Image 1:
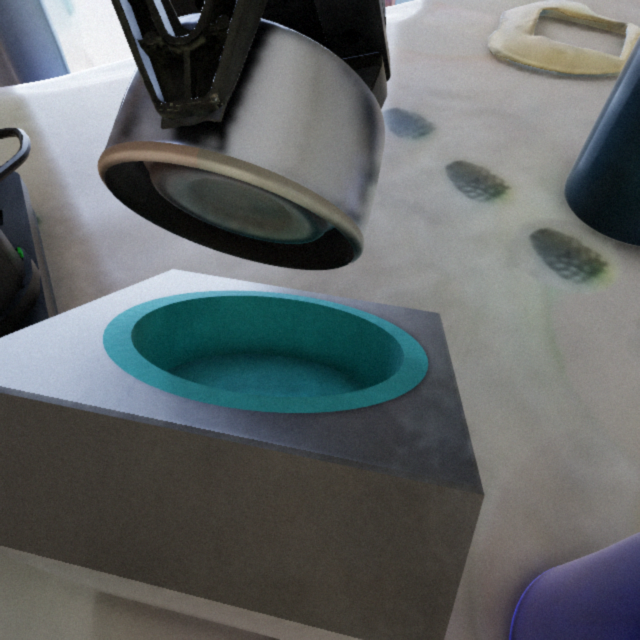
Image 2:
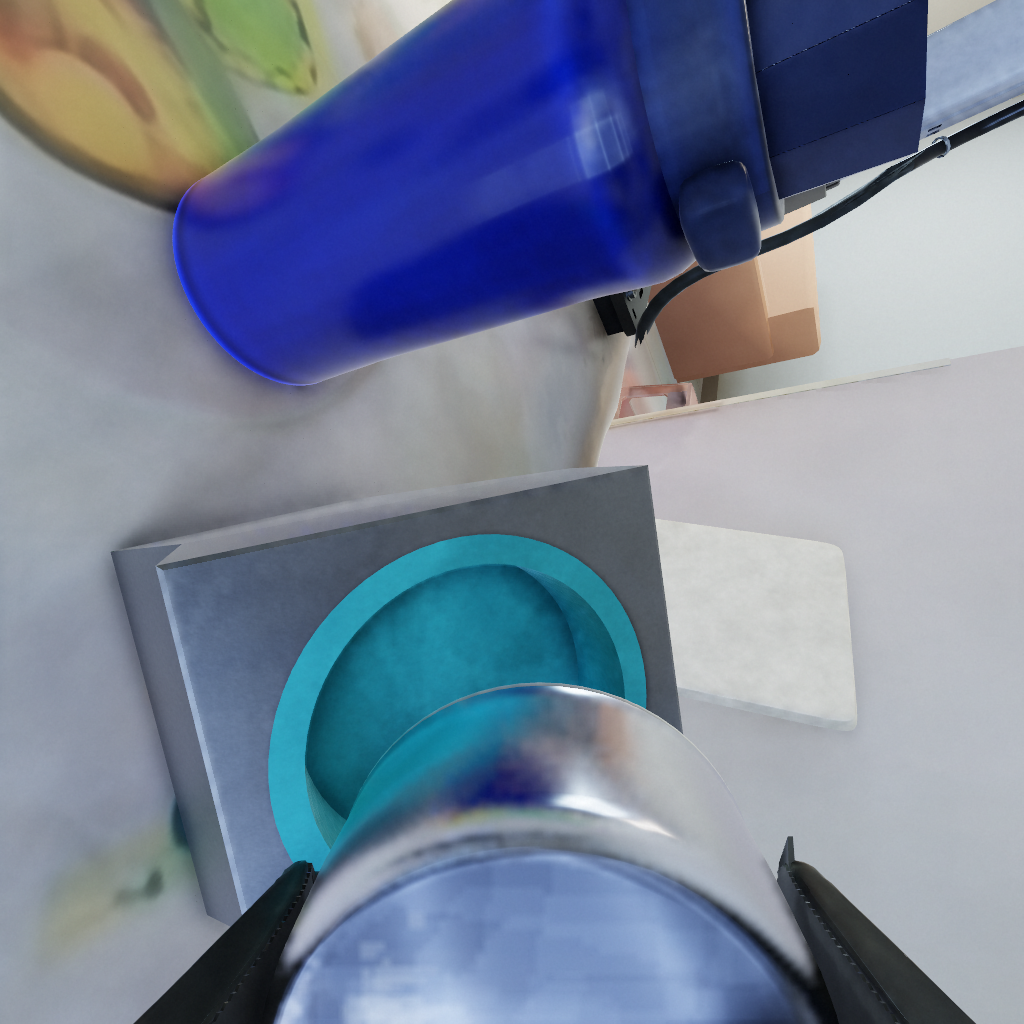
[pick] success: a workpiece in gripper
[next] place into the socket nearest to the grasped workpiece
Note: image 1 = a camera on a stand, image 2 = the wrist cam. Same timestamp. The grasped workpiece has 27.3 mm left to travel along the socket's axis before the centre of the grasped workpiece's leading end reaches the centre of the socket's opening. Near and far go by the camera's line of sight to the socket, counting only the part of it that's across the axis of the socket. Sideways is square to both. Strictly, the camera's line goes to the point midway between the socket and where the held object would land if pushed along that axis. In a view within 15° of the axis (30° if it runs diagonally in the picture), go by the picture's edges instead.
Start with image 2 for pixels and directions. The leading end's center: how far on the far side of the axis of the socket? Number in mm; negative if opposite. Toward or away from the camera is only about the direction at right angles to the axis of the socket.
12
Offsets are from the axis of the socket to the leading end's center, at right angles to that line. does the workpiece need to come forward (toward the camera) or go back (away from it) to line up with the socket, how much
forward, 12 mm
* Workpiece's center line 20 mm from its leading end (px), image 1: (253, 159)
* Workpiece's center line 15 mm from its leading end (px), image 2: (544, 949)
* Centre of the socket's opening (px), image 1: (272, 333)
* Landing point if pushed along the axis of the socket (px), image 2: (485, 795)
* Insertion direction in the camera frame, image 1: [-0.12, 0.94, 0.31]
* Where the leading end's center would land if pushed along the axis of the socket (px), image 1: (227, 322)
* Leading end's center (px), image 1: (234, 227)
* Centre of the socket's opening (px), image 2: (484, 732)
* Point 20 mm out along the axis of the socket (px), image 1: (279, 263)
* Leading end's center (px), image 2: (544, 875)
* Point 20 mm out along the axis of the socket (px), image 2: (524, 776)
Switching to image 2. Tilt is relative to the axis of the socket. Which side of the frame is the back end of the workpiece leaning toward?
Left
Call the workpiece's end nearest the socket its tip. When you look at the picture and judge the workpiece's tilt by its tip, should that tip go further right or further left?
The tip should go further left.
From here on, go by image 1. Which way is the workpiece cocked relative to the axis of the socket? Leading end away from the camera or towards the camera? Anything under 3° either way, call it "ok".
Towards
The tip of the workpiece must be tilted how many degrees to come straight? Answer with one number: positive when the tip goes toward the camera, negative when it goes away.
-25°
